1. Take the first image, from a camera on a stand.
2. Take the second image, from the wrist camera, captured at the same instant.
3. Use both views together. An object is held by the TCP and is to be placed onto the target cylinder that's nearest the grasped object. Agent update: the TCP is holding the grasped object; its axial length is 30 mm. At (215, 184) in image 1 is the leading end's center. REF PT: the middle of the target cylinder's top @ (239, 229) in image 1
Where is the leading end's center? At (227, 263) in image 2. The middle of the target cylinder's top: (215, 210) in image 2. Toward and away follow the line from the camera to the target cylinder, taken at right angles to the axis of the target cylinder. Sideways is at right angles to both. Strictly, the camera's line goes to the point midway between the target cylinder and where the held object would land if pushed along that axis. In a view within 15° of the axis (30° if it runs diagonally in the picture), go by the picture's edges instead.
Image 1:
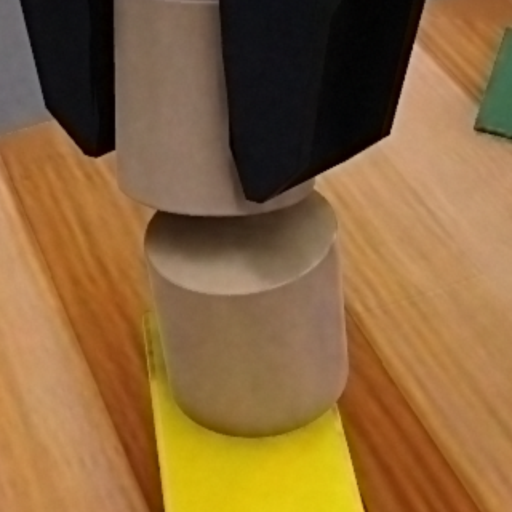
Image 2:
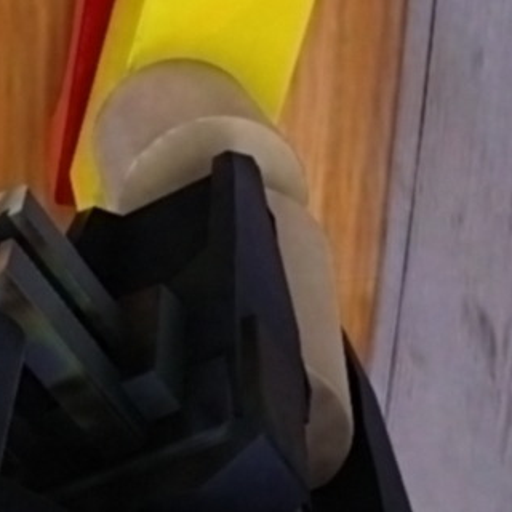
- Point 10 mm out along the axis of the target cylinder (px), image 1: (232, 174)
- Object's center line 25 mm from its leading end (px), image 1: (218, 14)
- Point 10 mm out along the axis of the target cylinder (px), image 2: (231, 241)
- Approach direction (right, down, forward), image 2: [-0.31, -0.26, 0.91]
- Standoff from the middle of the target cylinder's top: 4.7 mm
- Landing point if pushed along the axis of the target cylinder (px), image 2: (220, 248)
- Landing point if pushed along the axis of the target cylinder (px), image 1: (218, 209)

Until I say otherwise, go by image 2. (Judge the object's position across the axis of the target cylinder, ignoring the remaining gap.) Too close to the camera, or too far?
Too far.

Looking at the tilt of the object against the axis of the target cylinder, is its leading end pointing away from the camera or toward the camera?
Toward

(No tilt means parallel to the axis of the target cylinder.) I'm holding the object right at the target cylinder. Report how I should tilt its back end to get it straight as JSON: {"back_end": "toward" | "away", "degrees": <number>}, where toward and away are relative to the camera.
{"back_end": "toward", "degrees": 7}

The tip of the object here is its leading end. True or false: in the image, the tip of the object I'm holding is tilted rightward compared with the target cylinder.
True

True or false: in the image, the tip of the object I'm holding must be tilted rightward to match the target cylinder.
False

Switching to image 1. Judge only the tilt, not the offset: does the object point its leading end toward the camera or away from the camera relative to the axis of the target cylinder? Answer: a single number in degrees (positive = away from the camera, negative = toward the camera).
-17

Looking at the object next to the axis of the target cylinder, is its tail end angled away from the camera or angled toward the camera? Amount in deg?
Away, 17 deg

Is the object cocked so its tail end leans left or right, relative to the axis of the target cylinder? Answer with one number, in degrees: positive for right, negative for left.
8

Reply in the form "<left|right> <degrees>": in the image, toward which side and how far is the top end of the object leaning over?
right 8

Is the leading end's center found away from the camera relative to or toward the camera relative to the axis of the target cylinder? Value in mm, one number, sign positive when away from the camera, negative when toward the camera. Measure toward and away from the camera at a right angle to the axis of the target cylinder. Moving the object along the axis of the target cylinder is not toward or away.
5.5

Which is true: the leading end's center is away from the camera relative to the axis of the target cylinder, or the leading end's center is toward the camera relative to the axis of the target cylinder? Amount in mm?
Away, 5.5 mm
